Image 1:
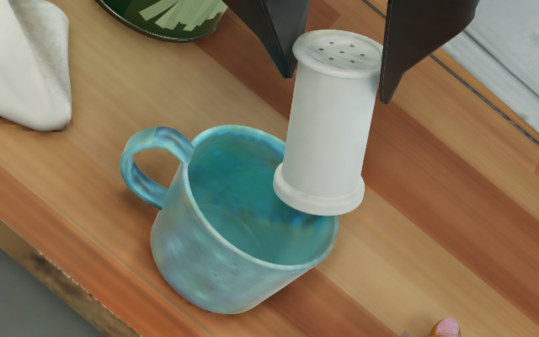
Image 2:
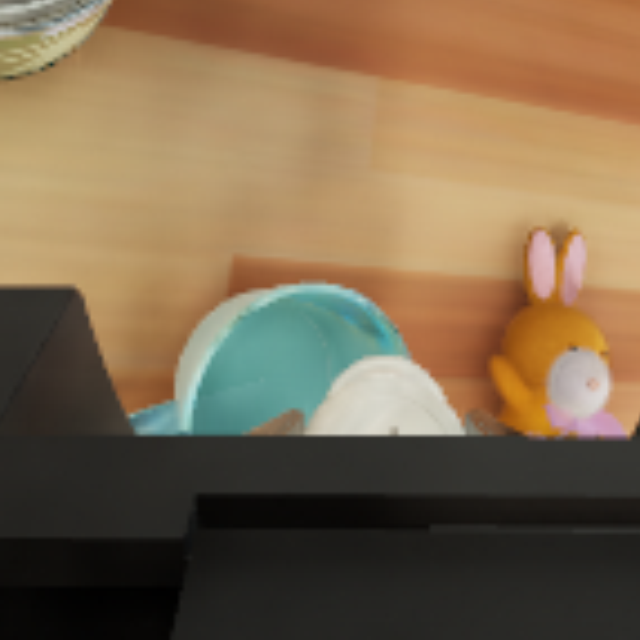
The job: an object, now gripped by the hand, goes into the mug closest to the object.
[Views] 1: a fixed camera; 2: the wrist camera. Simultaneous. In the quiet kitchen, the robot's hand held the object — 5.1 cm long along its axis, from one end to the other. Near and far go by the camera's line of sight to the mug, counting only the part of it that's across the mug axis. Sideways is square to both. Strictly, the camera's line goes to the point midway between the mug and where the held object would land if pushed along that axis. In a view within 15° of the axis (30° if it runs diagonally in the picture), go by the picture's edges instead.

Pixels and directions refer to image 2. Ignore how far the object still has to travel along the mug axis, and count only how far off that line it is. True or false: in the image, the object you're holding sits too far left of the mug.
False
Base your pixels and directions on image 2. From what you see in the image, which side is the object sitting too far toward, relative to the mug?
The right
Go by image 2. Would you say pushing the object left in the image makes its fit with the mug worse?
No
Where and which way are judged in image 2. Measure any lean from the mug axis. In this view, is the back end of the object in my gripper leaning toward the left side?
Yes
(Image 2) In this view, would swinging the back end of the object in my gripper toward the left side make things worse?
Yes
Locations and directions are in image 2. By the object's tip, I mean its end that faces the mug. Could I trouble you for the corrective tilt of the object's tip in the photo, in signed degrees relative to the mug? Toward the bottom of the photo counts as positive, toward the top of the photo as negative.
-7°
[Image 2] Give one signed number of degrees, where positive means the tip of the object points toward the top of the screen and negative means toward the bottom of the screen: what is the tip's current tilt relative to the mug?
-7
